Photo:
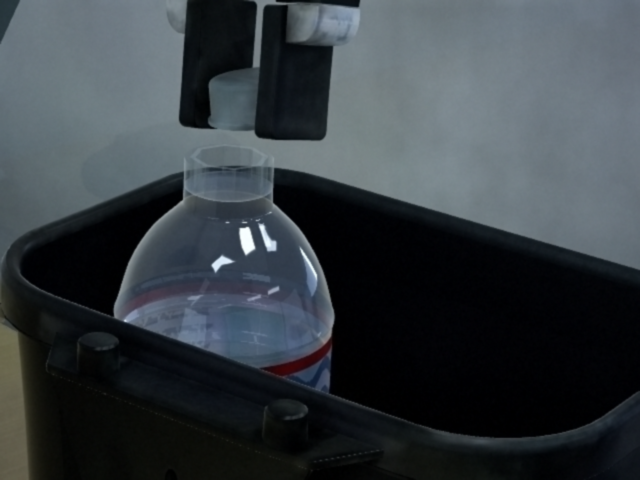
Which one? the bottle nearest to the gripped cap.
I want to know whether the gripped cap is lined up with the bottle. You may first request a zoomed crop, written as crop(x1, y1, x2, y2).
crop(130, 50, 350, 270)
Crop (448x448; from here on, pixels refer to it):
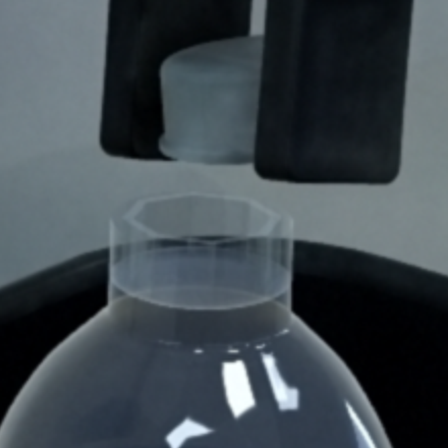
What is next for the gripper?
Tilt the gripped cap's top 8° right and 5° towards the camera, pivoting on its lower end. Shift the gripped cap 8.3 mm left and 6.1 mm towards the camera. Then guide it straight on.
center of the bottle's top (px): [202, 217]
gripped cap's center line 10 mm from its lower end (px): [257, 69]
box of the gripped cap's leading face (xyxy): [160, 115, 368, 165]
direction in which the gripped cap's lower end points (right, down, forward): [0.09, 0.96, 0.28]
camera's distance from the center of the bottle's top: 58.3 cm
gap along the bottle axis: 9.7 mm
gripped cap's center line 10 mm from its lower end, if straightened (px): [267, 70]
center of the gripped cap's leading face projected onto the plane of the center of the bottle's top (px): [262, 205]
